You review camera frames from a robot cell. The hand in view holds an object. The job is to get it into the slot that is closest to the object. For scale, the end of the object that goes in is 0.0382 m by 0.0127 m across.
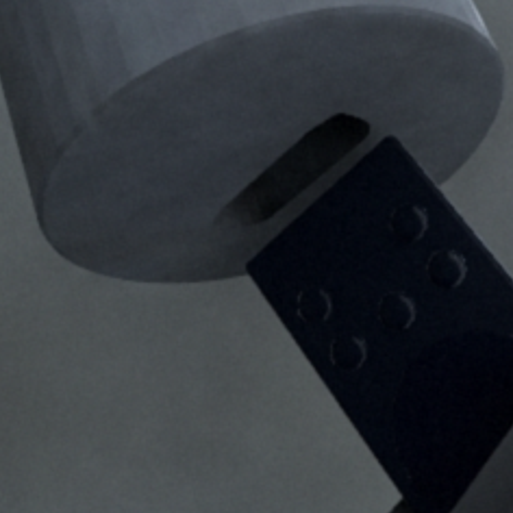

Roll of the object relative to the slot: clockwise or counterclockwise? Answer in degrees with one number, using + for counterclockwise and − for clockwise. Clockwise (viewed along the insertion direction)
-18.7
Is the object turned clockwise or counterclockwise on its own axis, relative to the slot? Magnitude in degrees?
Clockwise, 18.7°
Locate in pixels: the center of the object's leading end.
x=323, y=204
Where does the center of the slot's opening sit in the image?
x=290, y=176
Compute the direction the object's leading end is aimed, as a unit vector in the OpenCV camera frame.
[-0.58, -0.76, 0.28]
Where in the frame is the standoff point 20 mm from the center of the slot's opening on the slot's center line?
x=324, y=266
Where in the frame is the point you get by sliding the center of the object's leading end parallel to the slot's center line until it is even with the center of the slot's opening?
x=309, y=168
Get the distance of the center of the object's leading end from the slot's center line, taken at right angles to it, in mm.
4 mm
